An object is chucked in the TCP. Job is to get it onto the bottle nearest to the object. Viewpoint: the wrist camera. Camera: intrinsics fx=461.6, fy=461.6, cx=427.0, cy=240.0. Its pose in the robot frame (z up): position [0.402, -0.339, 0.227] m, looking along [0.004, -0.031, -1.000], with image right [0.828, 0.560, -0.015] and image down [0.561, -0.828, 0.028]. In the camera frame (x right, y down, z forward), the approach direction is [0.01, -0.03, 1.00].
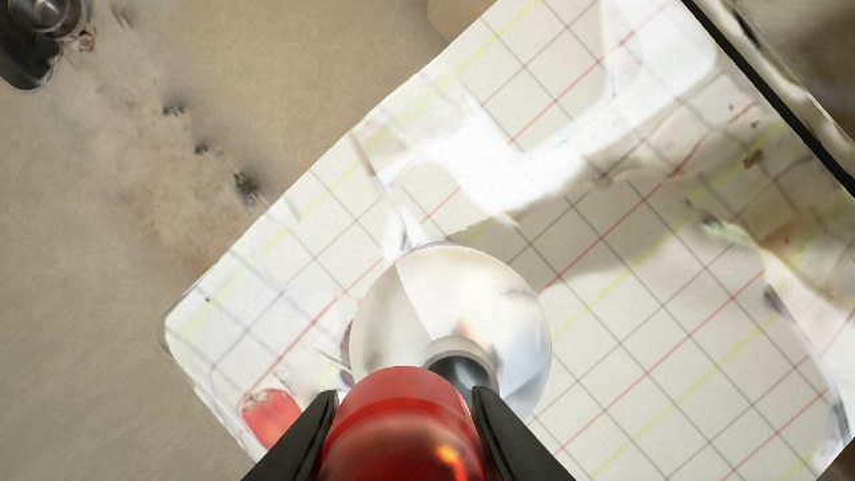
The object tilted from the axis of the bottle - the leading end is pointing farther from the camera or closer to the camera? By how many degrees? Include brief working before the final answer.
Leading end at [403, 432]
10 mm back along its center line: [402, 454]
If it were straight, that would be at [399, 456]
The difference has a component of 2.4 px closer to the camera
At about 5.41 px/mm, that's 2.4 / 5.41 = 0.4 mm
Its back end leans asin(0.4 / 10) = 2° that way, so its leading end points farther from the camera
=> 2 degrees farther
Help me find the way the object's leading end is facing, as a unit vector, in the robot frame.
[-0.03, -0.07, -1.00]
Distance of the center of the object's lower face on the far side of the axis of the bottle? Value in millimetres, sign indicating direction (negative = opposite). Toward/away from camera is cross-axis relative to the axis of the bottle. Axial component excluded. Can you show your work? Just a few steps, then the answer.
Leading end at [403, 432], bottle at [456, 392]
Gap along the axis ≈ 24.8 mm
Pushed straight on, it lands at [409, 389]
Its miss has a component of 2.2 px closer to the camera
Scale that way ≈ 3.85 px/mm
Offset = 2.2 / 3.85 = 0.6 mm
=> -0.6
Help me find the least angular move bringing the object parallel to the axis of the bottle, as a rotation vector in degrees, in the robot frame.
[4, -2, 0]
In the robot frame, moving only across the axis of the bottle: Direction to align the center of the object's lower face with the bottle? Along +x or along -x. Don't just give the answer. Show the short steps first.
Move right ≈ 12.0 mm, along [0.83, 0.55, 0.00]
Move farther from the camera ≈ 0.6 mm, along [0.55, -0.83, 0.00]
x: 12.0 × 0.83 + 0.6 × 0.55 = 10.3 mm
=> +x
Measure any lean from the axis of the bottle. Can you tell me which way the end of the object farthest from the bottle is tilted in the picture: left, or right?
Right
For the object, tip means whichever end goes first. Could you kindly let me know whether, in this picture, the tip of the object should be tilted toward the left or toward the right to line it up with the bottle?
The tip should be tilted toward the right.
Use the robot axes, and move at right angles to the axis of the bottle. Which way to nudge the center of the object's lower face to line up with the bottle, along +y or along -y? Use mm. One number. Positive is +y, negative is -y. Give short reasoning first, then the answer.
Move right ≈ 12.0 mm, along [0.83, 0.55, 0.00]
Move farther from the camera ≈ 0.6 mm, along [0.55, -0.83, 0.00]
y: 12.0 × 0.55 + 0.6 × -0.83 = 6.1 mm
=> 6.1
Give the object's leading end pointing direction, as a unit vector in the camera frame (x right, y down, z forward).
[-0.05, 0.02, 1.00]
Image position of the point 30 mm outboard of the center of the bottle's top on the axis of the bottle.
[463, 448]
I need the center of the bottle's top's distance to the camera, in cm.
12.5 cm
